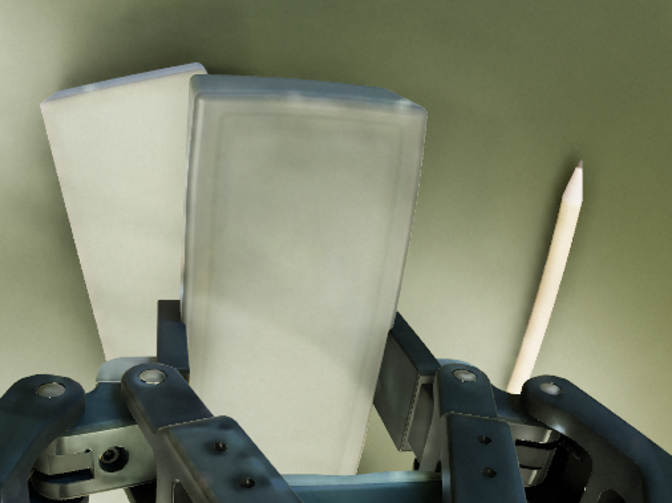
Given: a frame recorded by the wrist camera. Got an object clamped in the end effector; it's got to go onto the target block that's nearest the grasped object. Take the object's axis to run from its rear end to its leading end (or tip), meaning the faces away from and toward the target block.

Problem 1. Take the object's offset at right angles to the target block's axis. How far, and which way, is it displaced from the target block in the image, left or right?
29.3 mm right
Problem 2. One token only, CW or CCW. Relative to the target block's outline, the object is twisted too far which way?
CW
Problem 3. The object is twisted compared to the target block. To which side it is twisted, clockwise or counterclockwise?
Clockwise
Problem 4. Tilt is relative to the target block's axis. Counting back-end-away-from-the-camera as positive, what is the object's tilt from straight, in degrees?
2 degrees
